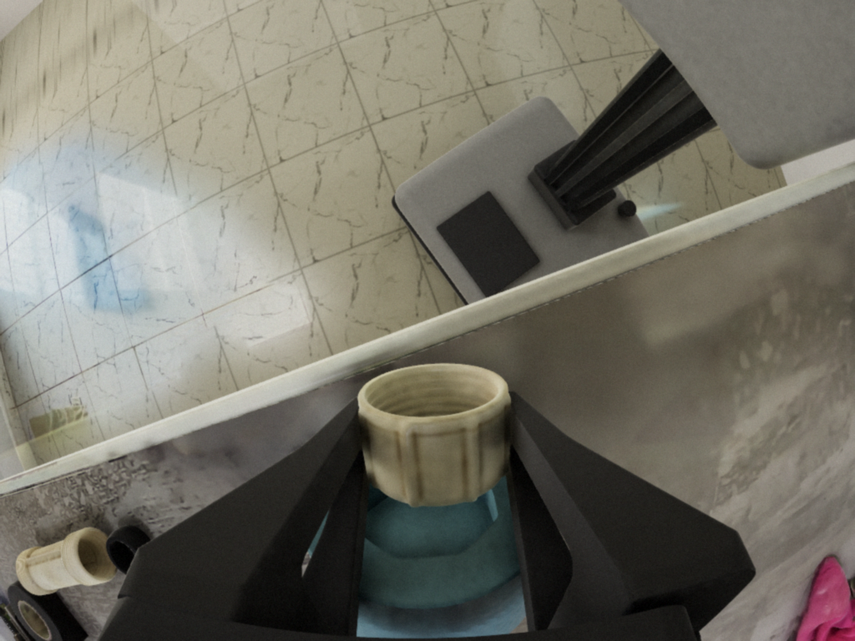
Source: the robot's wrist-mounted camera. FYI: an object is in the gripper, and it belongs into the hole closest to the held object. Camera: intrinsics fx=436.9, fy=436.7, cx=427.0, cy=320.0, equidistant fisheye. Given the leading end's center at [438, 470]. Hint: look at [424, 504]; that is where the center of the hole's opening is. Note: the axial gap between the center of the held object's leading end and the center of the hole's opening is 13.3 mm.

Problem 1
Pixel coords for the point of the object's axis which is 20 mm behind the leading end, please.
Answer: [433, 405]

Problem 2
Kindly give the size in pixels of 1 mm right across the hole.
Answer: 3.4

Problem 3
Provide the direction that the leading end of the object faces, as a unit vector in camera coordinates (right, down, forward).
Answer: [0.07, 0.97, 0.22]

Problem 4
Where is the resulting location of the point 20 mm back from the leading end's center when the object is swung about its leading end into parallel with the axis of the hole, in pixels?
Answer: [434, 409]

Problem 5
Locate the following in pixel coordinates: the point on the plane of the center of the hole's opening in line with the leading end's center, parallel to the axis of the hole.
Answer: [440, 504]

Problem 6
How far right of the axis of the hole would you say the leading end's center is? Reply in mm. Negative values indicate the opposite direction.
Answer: 4.7

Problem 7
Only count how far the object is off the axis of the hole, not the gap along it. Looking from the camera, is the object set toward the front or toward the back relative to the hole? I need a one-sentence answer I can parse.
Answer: It is set toward the front.

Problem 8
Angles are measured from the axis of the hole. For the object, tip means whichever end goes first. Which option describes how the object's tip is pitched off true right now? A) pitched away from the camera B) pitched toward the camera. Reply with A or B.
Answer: B

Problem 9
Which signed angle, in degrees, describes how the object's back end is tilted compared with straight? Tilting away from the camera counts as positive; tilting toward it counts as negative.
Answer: +7°
